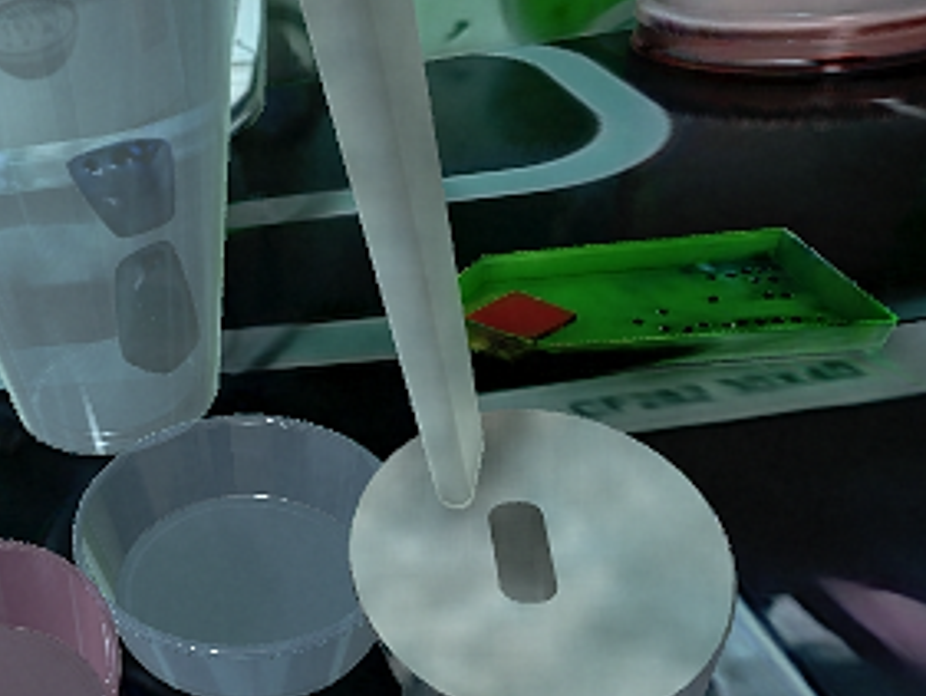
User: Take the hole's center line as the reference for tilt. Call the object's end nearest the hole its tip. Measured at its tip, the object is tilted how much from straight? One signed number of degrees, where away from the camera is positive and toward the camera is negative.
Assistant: +3°

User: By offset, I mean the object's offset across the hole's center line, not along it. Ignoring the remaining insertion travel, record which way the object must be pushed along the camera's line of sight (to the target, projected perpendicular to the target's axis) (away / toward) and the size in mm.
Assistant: Toward, 8.2 mm

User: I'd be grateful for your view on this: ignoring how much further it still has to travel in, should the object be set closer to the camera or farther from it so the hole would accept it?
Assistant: closer

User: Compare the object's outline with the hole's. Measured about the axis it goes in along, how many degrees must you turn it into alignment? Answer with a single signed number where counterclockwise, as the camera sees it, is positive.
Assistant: +17 degrees

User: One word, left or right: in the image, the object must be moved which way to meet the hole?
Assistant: right

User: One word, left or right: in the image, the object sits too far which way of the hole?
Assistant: left
